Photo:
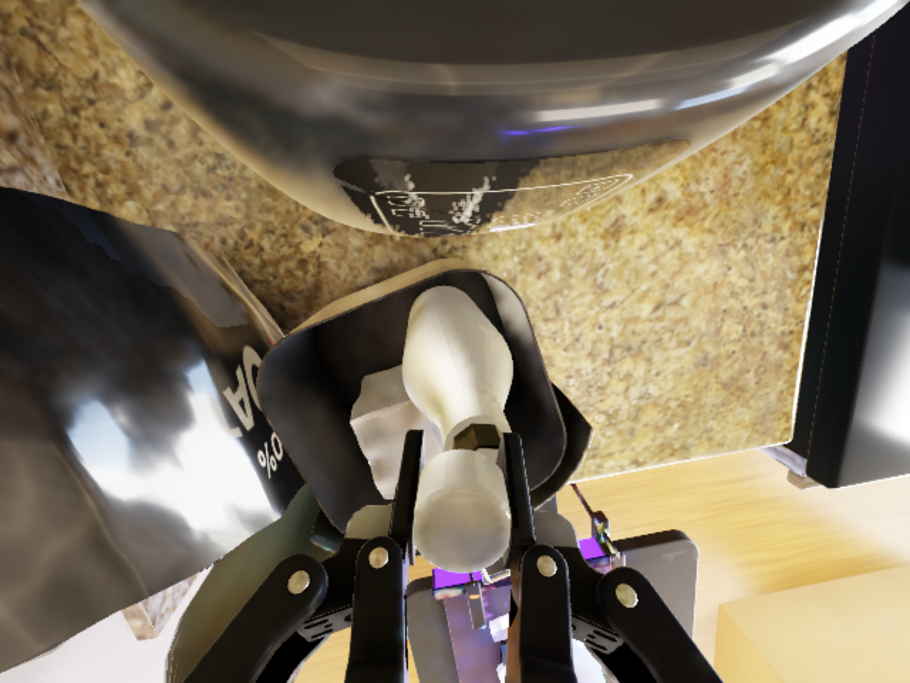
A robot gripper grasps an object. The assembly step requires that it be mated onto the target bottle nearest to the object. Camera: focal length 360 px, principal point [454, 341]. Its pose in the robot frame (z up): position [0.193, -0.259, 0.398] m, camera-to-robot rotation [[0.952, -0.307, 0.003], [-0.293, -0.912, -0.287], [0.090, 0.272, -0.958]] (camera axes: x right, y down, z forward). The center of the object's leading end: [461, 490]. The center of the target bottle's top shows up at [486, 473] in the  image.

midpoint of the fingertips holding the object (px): [461, 445]
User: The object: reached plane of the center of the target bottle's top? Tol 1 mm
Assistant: no
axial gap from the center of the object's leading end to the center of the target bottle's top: 13.3 mm
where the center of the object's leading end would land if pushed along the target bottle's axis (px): [457, 467]
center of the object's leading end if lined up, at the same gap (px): [493, 496]
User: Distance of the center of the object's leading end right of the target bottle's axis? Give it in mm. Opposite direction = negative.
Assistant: -10.2
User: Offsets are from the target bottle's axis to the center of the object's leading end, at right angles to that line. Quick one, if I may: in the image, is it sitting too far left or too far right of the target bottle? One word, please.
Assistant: left
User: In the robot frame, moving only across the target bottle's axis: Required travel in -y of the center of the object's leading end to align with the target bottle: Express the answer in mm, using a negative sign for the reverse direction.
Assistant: +6.5
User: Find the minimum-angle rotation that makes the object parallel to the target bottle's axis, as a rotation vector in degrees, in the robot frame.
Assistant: [6, 5, 0]
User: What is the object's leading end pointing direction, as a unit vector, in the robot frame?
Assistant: [0.08, -0.11, -0.99]
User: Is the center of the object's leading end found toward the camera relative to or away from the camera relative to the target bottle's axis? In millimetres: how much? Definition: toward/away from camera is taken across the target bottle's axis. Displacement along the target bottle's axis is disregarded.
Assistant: toward, 5.5 mm
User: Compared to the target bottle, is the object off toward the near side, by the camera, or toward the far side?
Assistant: Toward the near side, 5.5 mm.
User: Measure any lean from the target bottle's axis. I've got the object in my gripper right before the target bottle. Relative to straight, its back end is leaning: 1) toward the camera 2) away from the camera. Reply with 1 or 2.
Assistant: 1
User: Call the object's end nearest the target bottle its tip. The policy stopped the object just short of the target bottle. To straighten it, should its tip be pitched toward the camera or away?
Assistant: Its tip should be pitched toward the camera.
